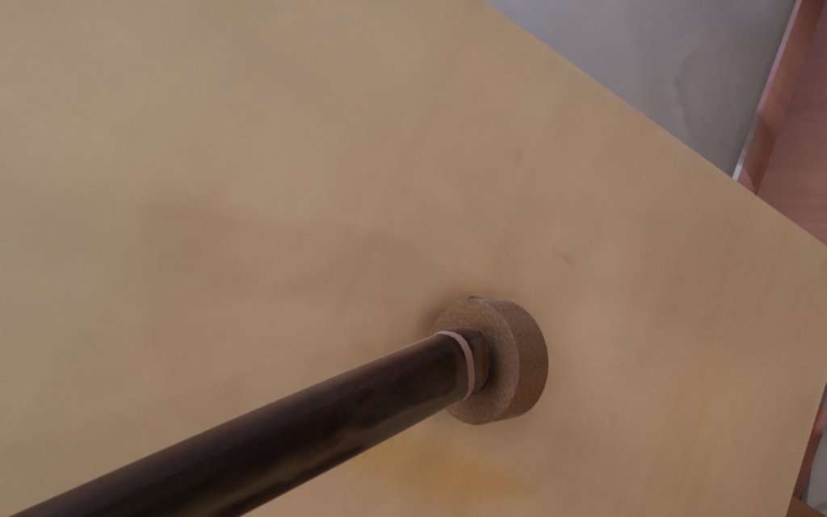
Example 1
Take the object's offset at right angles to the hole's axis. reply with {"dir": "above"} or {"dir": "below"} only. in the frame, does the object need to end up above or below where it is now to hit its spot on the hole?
{"dir": "below"}
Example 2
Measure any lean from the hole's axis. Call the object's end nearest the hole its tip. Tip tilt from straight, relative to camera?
4° away from the camera.
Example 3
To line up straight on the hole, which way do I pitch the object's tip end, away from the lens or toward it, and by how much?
Toward the lens, 4°
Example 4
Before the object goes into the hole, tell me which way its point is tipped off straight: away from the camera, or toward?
Away
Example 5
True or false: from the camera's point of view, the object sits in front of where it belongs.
True
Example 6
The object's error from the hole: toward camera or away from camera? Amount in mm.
Toward camera, 8.7 mm.
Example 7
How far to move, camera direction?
8.7 mm away from the camera.
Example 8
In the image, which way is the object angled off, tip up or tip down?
Tip up
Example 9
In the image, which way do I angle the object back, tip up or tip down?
Tip down
